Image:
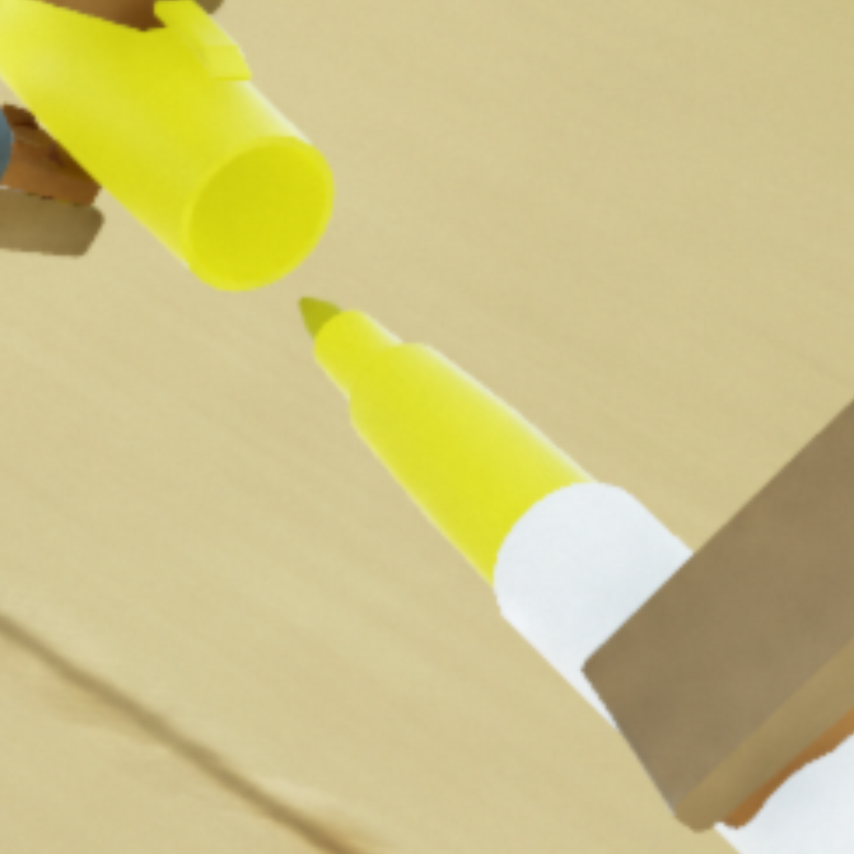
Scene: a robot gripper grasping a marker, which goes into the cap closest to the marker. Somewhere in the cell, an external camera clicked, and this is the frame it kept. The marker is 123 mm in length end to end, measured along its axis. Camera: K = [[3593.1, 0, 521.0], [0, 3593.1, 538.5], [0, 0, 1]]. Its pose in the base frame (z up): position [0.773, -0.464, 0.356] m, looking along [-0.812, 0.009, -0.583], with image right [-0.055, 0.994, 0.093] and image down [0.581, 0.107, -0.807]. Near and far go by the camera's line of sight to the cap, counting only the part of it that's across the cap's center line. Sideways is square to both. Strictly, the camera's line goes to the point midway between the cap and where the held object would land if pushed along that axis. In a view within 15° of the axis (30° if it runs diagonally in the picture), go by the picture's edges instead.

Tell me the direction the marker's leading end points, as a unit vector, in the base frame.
[-0.81, -0.58, -0.01]
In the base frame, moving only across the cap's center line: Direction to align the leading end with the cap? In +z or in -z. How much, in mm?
+z, 6.1 mm
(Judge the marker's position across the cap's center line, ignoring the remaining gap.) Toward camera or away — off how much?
6.0 mm away from the camera.
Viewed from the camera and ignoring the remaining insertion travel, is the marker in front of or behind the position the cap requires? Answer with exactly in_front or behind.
behind
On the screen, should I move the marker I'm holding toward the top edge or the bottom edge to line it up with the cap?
top
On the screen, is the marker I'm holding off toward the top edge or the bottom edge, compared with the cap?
bottom
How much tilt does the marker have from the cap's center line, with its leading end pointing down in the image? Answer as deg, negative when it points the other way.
0.4
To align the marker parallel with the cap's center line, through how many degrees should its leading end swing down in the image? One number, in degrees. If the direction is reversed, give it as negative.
-0.4
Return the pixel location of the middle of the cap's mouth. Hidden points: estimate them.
(258, 214)
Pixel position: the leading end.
(303, 302)
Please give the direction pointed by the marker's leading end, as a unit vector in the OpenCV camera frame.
[-0.54, -0.52, 0.66]
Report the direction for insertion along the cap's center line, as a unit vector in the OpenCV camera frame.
[-0.53, -0.52, 0.67]
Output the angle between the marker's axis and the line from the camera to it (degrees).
43.4 degrees
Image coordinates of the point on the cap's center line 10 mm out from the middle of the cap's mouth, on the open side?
(323, 277)
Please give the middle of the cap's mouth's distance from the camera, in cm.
27.1 cm
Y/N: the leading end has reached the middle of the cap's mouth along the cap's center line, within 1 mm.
no
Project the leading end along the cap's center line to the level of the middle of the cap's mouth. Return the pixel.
(279, 277)
